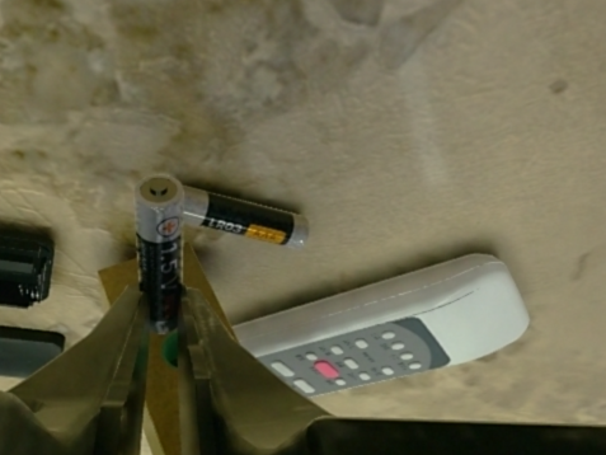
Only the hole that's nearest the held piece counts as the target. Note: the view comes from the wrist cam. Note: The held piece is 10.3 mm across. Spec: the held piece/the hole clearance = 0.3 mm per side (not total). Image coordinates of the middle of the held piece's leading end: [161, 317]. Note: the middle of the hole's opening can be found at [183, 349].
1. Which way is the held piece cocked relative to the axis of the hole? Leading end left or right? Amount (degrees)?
Right, 1.1 degrees
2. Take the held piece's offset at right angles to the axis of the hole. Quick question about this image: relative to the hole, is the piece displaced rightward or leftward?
It's displaced leftward.
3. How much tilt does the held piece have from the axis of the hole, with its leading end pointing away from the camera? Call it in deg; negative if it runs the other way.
-7.5
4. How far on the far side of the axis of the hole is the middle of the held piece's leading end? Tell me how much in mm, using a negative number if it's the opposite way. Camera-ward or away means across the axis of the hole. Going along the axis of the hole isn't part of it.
-2
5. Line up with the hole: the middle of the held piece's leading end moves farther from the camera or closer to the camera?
Farther
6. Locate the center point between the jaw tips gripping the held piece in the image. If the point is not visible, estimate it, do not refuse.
[161, 282]
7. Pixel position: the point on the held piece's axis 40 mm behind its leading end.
[158, 200]
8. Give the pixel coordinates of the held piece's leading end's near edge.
[160, 334]
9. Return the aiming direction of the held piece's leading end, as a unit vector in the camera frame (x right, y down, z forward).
[-0.01, 0.76, 0.65]
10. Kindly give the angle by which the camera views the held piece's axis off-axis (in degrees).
35.8 degrees
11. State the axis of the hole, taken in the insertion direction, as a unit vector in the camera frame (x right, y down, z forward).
[-0.03, 0.67, 0.74]
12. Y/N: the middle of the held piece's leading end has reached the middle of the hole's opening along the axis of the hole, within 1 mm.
No
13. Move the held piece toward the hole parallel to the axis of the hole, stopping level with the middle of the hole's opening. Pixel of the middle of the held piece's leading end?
[161, 357]
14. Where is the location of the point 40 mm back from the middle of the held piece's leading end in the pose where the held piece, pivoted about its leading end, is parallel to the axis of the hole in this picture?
[161, 219]
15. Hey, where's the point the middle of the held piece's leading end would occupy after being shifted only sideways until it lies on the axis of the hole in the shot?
[185, 309]
